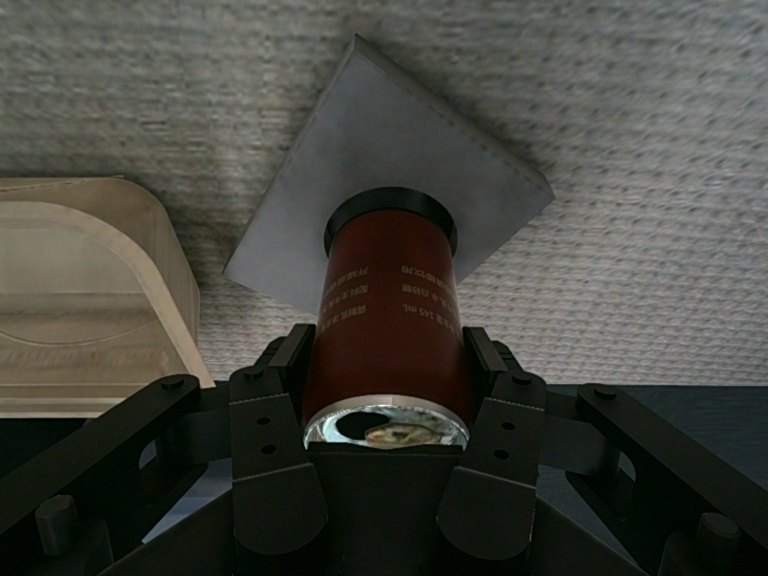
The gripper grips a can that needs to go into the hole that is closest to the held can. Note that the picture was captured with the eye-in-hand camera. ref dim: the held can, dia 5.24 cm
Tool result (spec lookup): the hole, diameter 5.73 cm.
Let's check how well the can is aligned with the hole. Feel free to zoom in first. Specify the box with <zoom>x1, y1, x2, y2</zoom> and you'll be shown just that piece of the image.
<zoom>180, 120, 550, 490</zoom>
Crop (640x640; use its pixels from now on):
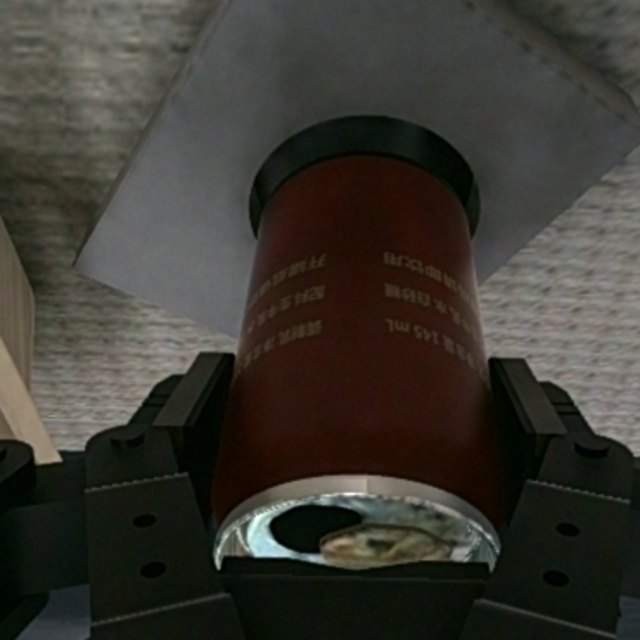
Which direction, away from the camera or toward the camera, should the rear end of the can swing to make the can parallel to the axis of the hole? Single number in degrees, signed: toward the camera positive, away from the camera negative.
-1
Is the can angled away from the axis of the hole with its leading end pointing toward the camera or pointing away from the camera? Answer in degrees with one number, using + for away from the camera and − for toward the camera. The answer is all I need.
1
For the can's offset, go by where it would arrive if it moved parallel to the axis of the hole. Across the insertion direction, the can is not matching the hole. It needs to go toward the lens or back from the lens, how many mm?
Toward the lens, 5.6 mm.
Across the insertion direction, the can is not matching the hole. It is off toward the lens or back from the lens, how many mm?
Back from the lens, 5.6 mm.
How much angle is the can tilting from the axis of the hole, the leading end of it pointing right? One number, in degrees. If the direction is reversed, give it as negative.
1
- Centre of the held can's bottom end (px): (363, 236)
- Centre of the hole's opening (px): (364, 216)
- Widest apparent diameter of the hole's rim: 232 px
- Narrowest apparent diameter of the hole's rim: 181 px
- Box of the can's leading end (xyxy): [260, 148, 468, 309]
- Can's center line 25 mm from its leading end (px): (362, 306)
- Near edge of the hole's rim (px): (362, 115)
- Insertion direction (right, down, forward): [0.00, -0.70, 0.71]
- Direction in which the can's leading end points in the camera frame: [0.02, -0.69, 0.72]
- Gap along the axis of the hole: 1.2 mm
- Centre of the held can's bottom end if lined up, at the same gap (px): (364, 219)
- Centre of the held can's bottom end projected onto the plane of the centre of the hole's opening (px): (363, 233)
